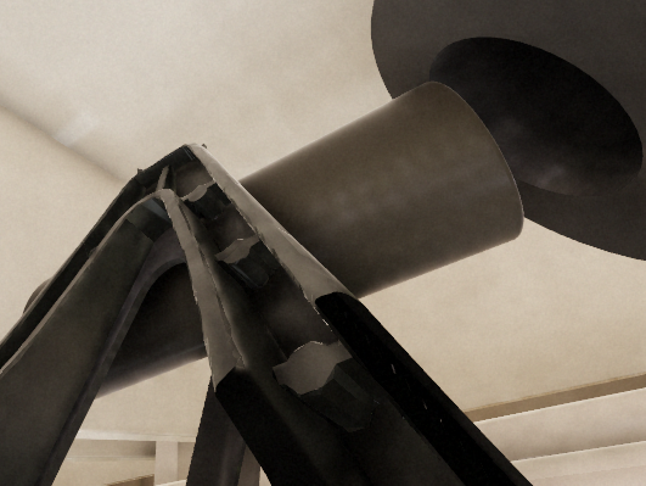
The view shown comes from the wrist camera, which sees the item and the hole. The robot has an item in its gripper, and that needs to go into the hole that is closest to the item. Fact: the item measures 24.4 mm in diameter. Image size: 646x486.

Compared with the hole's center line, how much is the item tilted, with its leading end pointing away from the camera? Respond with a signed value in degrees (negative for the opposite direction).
-7
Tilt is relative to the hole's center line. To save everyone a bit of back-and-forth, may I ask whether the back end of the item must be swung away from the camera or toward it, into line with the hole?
Toward
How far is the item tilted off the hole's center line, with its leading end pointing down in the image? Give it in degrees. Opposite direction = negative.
20
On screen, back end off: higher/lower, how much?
Higher, 20°
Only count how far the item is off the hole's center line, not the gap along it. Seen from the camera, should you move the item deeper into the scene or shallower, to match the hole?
Shallower
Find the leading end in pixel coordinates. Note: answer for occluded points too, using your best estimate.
[467, 158]
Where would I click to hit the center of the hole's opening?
[513, 122]
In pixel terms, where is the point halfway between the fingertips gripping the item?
[223, 221]
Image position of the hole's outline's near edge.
[575, 66]
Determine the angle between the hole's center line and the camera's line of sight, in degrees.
60°
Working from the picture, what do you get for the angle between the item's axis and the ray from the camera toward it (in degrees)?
74°
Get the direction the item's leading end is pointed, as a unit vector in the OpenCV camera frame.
[0.87, -0.43, -0.25]
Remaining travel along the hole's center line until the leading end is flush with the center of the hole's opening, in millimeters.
6.2 mm
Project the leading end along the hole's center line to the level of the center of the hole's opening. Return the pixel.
[501, 127]
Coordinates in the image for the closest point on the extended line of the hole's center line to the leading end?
[478, 154]
